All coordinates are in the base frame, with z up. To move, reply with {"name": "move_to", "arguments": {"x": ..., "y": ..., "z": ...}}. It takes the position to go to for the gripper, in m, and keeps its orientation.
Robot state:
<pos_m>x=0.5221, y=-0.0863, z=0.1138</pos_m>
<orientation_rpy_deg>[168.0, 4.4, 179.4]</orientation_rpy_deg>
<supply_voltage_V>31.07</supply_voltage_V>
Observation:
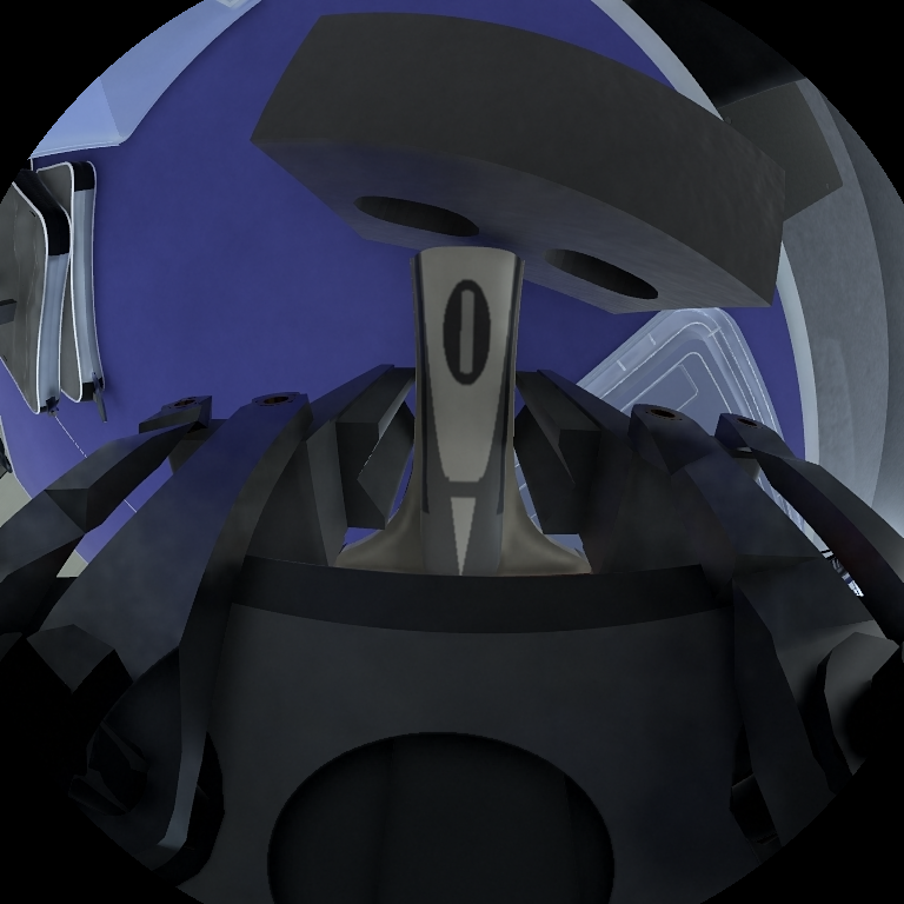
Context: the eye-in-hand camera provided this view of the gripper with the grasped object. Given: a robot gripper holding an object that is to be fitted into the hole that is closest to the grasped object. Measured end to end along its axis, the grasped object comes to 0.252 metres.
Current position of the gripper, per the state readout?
x=0.5221, y=-0.0863, z=0.1138
